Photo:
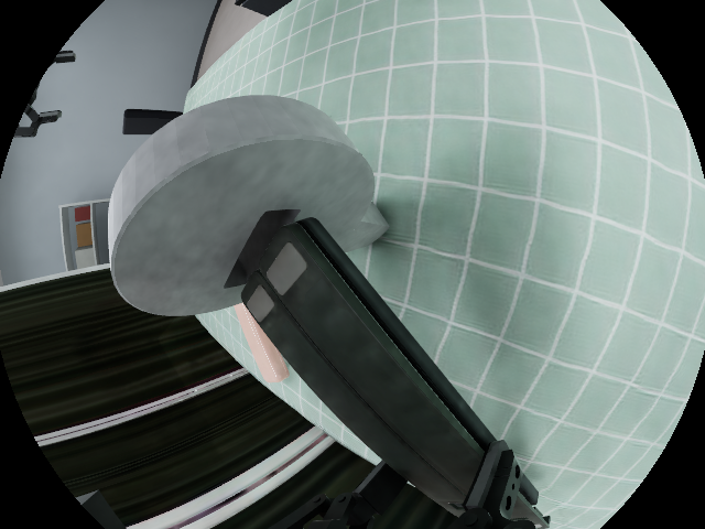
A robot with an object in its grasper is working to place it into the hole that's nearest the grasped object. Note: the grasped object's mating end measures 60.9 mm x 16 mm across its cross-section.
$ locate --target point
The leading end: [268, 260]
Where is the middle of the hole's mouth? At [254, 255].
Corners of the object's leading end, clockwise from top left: [281, 222], [310, 213], [260, 284], [238, 295]
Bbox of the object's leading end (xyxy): [238, 213, 310, 295]
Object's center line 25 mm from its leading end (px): [302, 305]
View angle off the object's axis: 73.3°
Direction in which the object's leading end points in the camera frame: [-0.62, -0.78, 0.07]
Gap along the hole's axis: 7 mm
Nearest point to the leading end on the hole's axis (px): [260, 267]
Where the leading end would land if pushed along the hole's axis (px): [262, 247]
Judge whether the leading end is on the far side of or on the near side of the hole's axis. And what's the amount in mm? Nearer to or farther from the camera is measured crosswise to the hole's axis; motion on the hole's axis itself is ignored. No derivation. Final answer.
4 mm to the near side
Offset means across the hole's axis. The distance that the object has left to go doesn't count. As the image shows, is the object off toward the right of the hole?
Yes
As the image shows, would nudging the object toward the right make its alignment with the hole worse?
Yes
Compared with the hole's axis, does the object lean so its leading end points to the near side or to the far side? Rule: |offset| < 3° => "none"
Near side
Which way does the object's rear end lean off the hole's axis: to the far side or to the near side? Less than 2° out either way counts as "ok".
Far side
